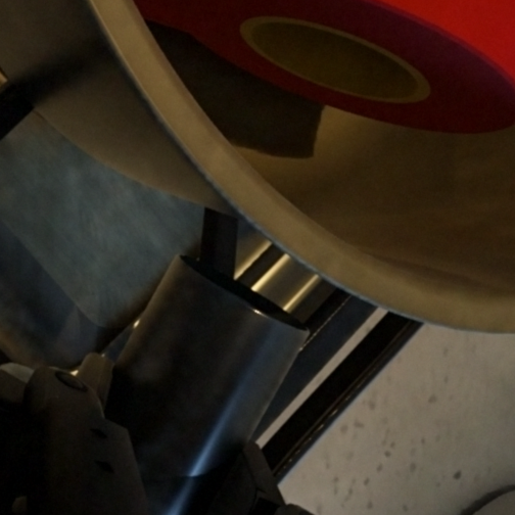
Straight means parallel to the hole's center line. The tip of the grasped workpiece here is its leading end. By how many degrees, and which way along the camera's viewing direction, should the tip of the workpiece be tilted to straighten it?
4° away from the camera

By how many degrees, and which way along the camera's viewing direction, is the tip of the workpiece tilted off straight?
4° toward the camera

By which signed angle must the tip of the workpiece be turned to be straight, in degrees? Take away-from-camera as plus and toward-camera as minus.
+4°

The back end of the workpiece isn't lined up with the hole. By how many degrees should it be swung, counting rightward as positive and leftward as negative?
+8°

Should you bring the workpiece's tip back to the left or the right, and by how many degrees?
The left, 8°

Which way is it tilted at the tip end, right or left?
right

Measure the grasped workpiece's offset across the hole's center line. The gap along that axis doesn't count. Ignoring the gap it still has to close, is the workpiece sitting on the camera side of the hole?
No
